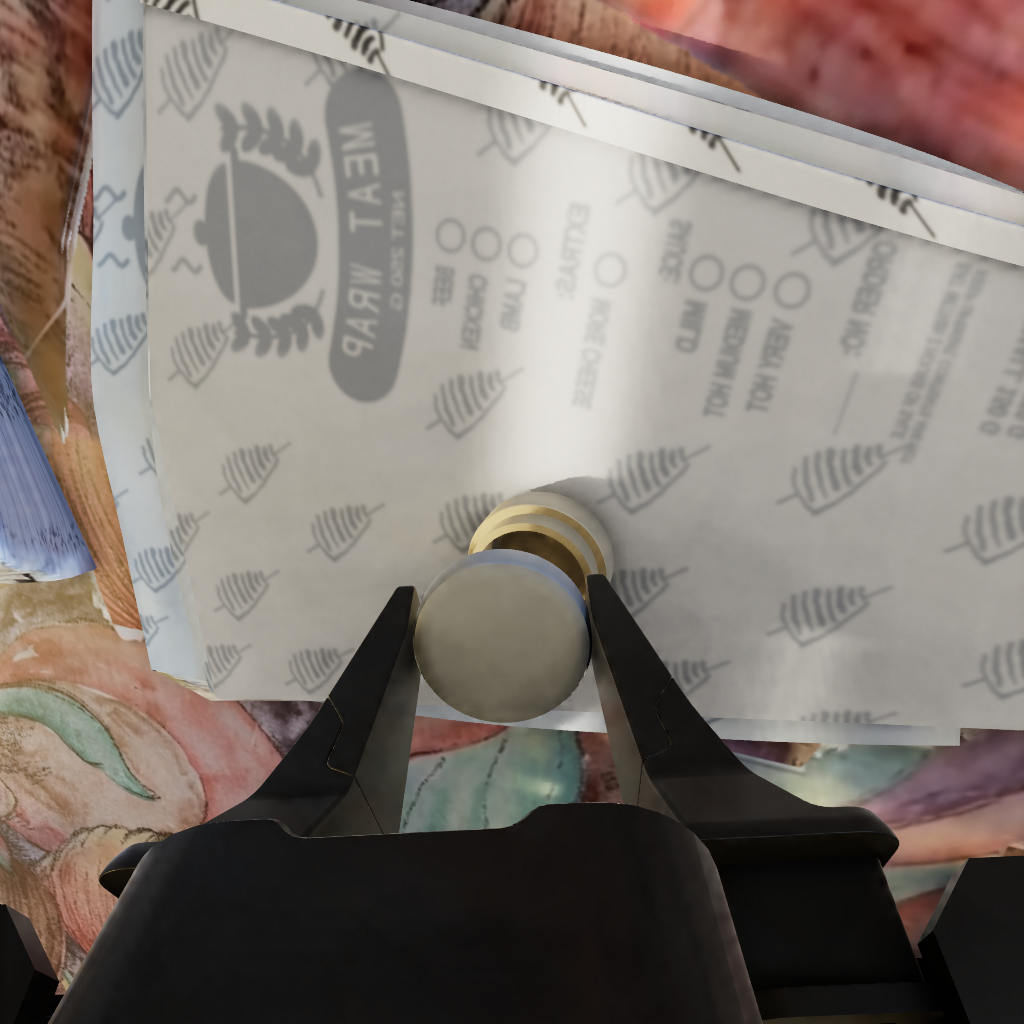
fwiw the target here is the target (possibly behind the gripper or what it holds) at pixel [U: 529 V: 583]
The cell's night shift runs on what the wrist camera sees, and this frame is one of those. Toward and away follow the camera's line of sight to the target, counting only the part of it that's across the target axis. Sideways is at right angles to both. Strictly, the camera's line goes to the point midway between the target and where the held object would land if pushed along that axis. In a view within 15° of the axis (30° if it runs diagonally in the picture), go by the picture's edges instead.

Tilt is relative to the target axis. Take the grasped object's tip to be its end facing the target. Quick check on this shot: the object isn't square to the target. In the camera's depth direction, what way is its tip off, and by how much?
Away from the camera, 10°
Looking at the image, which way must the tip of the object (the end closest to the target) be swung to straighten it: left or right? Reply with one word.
right
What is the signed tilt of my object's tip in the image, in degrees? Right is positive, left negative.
-10°
